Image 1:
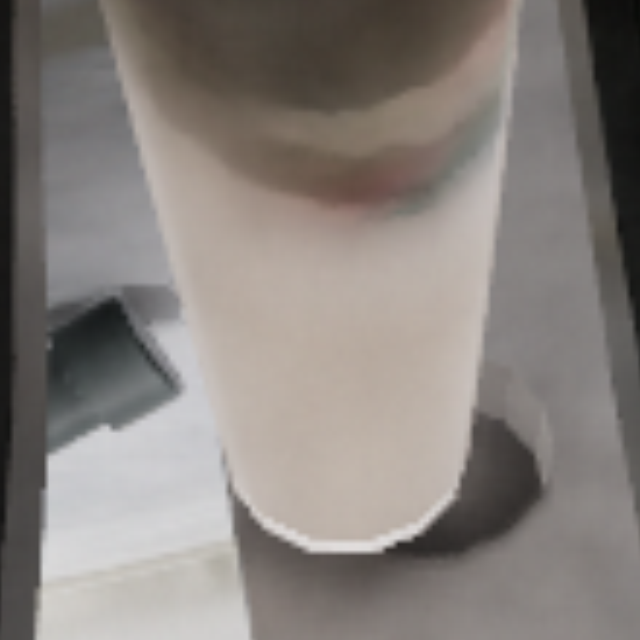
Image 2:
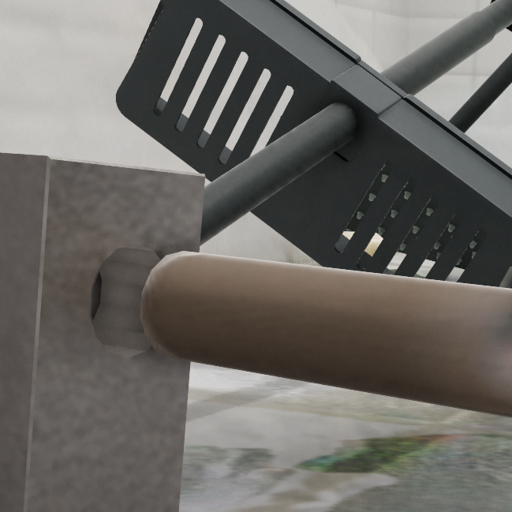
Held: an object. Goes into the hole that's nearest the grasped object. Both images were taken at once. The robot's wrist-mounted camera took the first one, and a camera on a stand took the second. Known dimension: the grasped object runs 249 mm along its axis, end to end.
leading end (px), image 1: x=347, y=449
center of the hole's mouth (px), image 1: x=429, y=451
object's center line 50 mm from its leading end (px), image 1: x=320, y=315
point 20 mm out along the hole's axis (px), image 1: x=428, y=405
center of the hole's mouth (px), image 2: x=131, y=301
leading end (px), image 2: x=177, y=304
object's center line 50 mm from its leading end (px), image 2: x=344, y=327
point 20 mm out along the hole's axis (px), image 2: x=193, y=309
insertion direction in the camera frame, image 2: [-0.79, -0.14, 0.60]
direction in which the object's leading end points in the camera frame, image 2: [-0.79, -0.14, 0.59]
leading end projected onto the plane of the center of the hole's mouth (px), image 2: x=157, y=302
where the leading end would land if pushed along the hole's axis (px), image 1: x=349, y=463
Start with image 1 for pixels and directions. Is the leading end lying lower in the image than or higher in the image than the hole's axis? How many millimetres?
lower, 1.2 mm
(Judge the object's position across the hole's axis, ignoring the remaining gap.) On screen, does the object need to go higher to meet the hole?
Yes
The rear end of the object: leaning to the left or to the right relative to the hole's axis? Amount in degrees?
0 degrees
